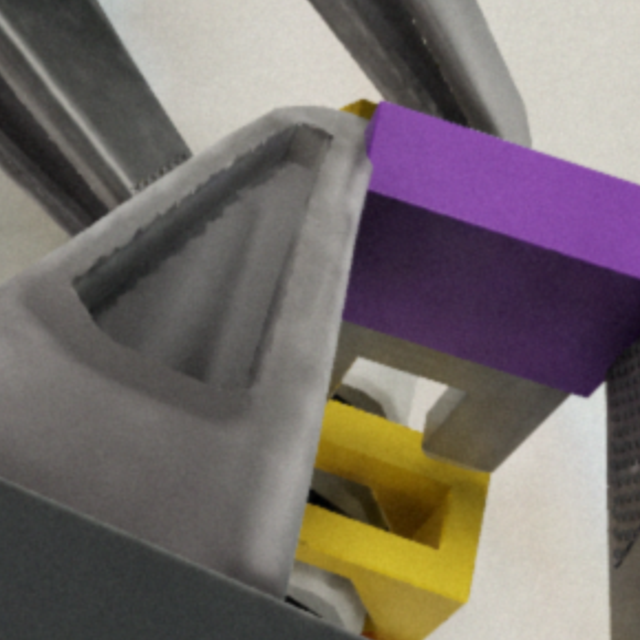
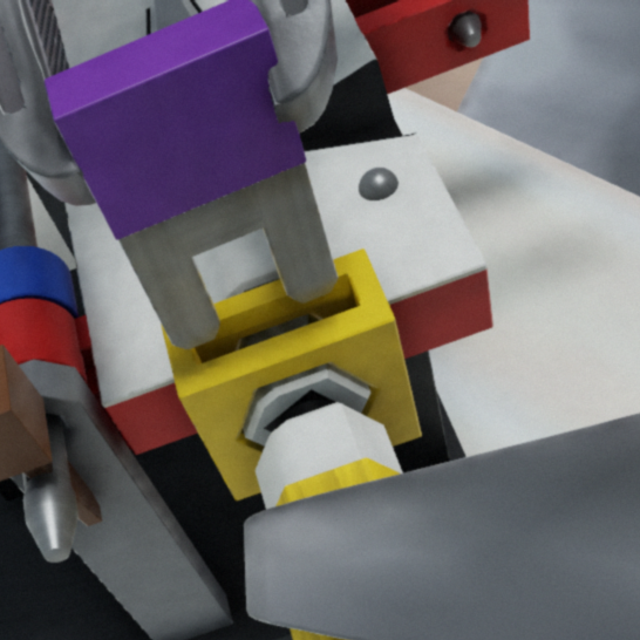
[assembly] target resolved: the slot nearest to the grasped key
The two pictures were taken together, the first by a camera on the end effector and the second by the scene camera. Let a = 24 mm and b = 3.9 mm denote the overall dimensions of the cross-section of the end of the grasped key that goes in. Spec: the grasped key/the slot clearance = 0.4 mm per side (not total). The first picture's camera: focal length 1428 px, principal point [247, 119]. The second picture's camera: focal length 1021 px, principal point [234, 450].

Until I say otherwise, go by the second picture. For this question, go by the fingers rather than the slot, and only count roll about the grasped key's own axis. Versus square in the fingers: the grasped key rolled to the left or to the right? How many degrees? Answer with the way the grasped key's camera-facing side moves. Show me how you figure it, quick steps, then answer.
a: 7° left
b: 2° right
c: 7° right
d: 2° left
Across its bottom, its midline runs from [181, 347] to [333, 286]
Square in the fingers, that would run from [180, 341] to [335, 292]
So it's rolled about 7° to the right
=> c
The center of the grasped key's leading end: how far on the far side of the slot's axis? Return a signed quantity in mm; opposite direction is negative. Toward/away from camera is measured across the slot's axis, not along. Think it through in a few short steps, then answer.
The second picture: bottom at [257, 317], slot at [272, 319]
The first picture: bottom at [363, 428], slot at [322, 473]
Let g be the gap along the axis, d the offset away from the second picture's camera, and s the offset to the right in the second picture
s ≈ -1.9 mm
In the second picture it looks 1.0 mm out along the axis: 0.68 g + 0.74 d + 0.01 s = 1.0
In the first picture it looks 5.5 mm out along the axis: 0.45 g - 0.84 d - 0.32 s = 5.5
Solving: g = 5.0 mm, d = -3.2 mm
=> -3.2
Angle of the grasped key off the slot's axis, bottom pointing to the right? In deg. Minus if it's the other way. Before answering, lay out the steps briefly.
Bottom at [257, 317]
30 mm back along its center line: [189, 147]
If it were straight, that would be at [190, 149]
The difference has a component of 0.1 px to the left
At about 8.78 px/mm, that's 0.1 / 8.78 = 0.0 mm
Its top leans asin(0.0 / 30) = 0° that way
=> 0
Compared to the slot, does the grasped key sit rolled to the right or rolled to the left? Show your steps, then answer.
Across its bottom, its midline runs from [181, 347] to [333, 286]
Matched to the slot, that would run from [180, 345] to [334, 288]
So it's rolled about 2° to the right
=> right
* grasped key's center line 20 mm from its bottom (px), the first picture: [431, 335]
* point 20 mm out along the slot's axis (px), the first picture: [385, 384]
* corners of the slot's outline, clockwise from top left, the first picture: [209, 399], [452, 487], [440, 549], [190, 459]
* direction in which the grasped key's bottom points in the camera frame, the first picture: [-0.21, 0.55, 0.80]
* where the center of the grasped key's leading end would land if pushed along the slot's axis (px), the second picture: [266, 339]
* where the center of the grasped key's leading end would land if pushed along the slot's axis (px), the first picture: [348, 448]
